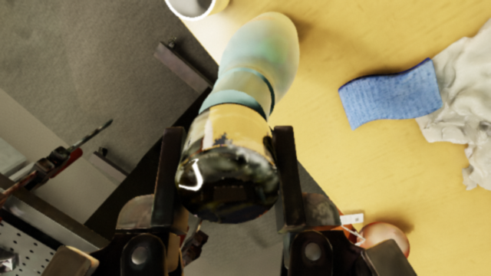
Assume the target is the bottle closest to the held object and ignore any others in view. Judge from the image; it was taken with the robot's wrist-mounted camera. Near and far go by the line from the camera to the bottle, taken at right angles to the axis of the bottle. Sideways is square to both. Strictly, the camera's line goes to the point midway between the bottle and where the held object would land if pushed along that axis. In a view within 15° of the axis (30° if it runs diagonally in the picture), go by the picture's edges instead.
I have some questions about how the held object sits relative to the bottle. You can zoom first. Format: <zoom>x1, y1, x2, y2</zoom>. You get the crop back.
<zoom>160, 60, 330, 230</zoom>
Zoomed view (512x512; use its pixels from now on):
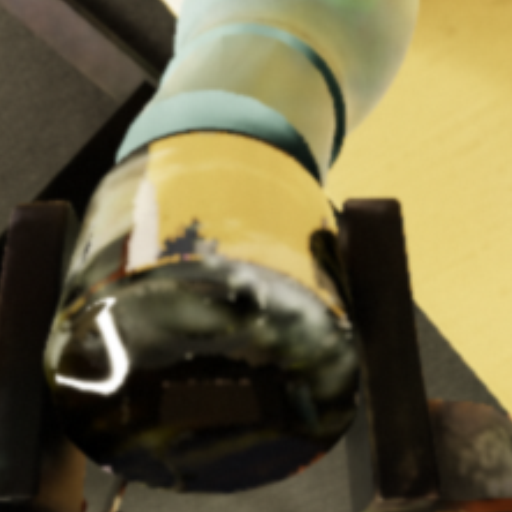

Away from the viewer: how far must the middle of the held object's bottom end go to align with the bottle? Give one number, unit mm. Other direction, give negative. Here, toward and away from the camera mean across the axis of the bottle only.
-5.2

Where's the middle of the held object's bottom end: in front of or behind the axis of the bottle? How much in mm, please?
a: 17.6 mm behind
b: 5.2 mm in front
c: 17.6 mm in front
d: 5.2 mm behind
d

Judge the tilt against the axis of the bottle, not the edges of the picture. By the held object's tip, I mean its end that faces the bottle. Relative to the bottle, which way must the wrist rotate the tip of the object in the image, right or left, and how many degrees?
Right, 13 degrees
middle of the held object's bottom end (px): (210, 235)
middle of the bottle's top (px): (217, 192)
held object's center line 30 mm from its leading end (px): (209, 377)
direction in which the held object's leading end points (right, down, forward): [-0.05, -0.56, 0.83]
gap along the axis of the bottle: 3.8 mm
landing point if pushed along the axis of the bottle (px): (216, 223)
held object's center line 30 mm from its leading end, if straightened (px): (156, 359)
